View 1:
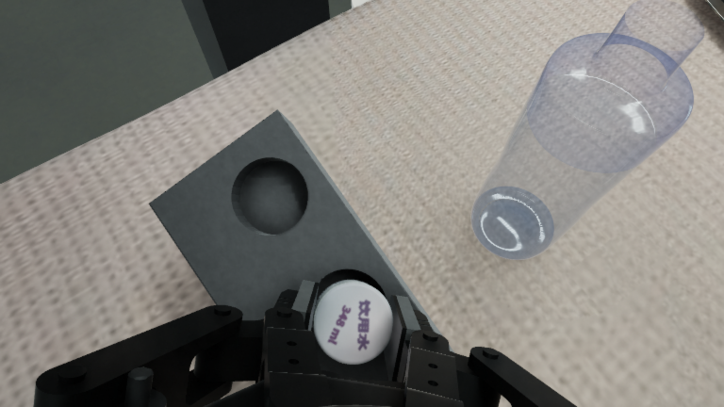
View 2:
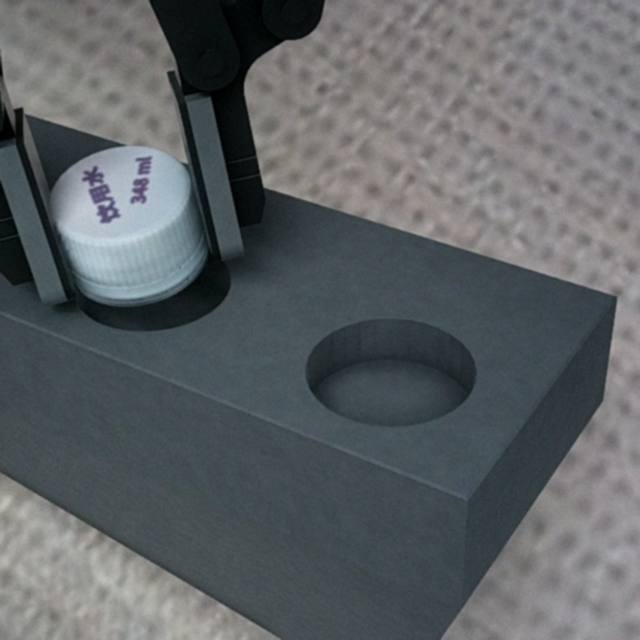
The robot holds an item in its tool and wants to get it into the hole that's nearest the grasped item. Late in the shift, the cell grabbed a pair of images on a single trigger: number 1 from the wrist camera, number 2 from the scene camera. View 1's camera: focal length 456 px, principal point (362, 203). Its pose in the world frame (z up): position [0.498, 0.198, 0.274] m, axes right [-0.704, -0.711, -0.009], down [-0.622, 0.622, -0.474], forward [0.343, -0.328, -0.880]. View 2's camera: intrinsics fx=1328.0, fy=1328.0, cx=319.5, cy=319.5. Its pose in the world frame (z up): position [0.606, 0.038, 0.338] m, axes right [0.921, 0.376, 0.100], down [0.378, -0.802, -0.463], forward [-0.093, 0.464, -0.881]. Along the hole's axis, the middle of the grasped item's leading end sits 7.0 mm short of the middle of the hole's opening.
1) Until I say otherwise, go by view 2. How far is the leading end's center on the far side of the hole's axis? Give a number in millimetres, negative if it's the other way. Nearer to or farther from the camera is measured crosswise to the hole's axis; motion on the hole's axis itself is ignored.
1.6
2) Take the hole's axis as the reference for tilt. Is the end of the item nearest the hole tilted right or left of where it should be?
right
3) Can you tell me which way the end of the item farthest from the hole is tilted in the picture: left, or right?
Left
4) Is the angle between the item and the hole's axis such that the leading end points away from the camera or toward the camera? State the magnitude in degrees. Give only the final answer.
Away, 10°
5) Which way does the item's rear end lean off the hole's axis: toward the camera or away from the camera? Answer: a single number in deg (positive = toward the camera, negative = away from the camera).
10
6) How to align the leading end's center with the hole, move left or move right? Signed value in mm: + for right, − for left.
2.2
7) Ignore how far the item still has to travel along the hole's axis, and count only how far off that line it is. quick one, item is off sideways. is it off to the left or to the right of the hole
to the left
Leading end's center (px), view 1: (350, 317)
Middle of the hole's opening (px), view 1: (347, 309)
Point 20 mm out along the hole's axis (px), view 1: (342, 319)
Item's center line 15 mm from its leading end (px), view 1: (352, 320)
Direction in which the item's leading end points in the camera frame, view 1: [-0.07, 0.18, 0.98]
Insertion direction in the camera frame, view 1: [0.07, 0.04, 1.00]
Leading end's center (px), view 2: (139, 254)
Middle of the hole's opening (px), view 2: (152, 283)
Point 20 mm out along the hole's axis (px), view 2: (143, 206)
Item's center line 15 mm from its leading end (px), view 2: (124, 204)
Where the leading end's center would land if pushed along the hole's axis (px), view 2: (142, 280)
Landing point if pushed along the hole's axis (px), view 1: (351, 314)
